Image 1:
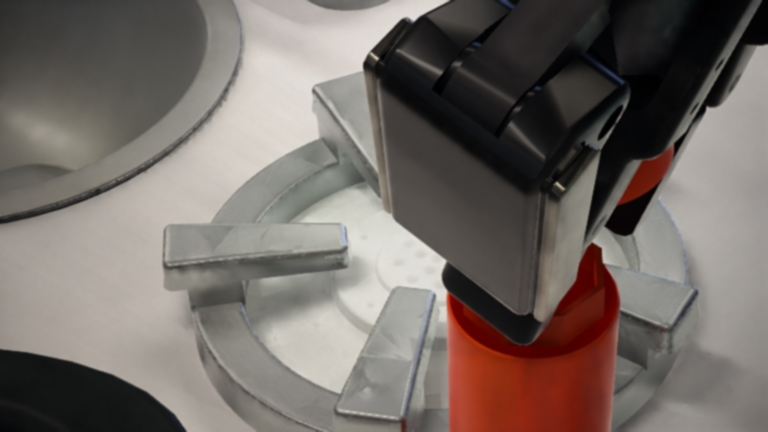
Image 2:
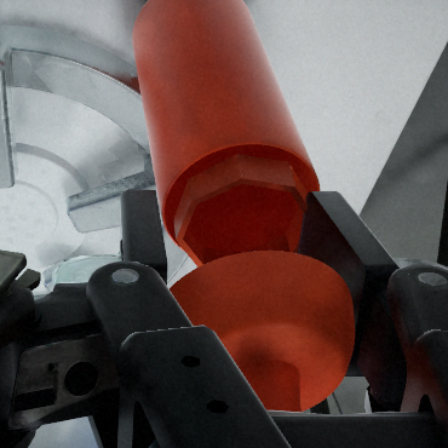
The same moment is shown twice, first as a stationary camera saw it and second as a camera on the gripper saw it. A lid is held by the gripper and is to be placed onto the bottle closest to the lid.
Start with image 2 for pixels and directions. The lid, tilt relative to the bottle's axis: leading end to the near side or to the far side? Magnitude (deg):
0°
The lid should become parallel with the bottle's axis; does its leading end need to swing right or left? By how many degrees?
1° right
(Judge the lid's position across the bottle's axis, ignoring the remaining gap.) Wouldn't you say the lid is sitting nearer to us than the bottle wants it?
Yes
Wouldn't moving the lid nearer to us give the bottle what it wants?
No
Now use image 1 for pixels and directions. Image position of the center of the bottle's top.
(532, 268)
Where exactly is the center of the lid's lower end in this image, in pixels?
(576, 148)
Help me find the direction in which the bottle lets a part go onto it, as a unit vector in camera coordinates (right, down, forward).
[0.06, 0.76, 0.65]
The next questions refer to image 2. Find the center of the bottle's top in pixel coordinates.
(245, 230)
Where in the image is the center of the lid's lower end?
(250, 318)
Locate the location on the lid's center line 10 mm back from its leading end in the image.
(259, 364)
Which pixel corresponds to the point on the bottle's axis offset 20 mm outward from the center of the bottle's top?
(259, 302)
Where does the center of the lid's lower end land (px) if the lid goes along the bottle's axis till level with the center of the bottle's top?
(229, 205)
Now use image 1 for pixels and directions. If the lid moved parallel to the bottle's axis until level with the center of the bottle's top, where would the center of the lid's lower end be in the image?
(575, 268)
